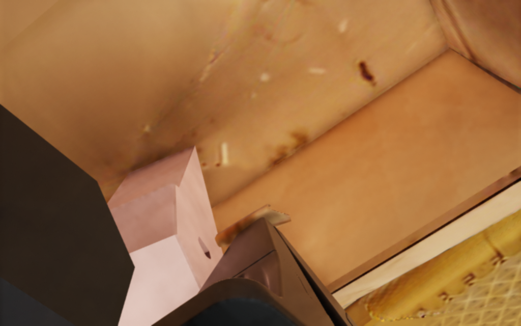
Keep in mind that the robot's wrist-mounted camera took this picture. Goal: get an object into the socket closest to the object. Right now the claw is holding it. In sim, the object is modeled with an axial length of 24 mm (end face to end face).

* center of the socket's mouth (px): (204,248)
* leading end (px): (216,241)
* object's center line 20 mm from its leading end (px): (276,216)
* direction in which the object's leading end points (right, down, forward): [-0.90, 0.40, 0.20]
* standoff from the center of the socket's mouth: 0.004 m
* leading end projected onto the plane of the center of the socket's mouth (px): (203,246)

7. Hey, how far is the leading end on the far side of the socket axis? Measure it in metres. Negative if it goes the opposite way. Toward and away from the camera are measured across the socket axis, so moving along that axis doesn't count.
0.000

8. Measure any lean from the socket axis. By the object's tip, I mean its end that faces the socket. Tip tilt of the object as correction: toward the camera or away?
As correction, the tip should be tilted 6° toward the camera.

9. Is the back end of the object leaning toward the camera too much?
Yes
